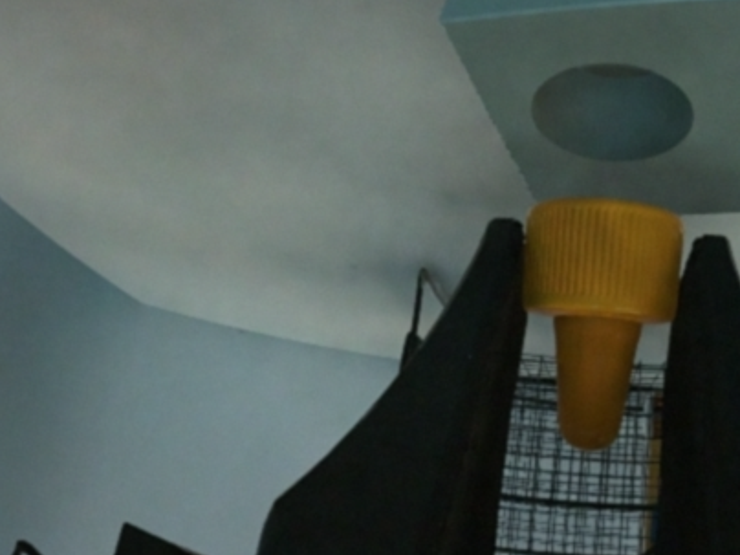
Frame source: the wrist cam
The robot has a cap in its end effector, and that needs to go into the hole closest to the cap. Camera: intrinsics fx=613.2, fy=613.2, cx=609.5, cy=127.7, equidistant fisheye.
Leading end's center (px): (605, 218)
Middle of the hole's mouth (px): (611, 117)
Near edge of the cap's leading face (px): (607, 197)
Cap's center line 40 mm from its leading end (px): (590, 420)
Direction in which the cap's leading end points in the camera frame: [0.07, -0.92, 0.37]
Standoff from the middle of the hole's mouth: 28 mm
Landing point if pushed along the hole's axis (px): (613, 108)
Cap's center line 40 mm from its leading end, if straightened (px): (591, 419)
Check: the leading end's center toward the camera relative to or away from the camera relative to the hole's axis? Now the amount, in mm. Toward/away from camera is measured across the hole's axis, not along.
Toward, 3 mm
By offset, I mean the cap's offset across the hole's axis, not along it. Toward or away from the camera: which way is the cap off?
Toward the camera
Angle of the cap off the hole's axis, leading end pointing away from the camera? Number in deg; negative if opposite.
-13
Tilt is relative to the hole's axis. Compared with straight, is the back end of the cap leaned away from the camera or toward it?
Away from the camera
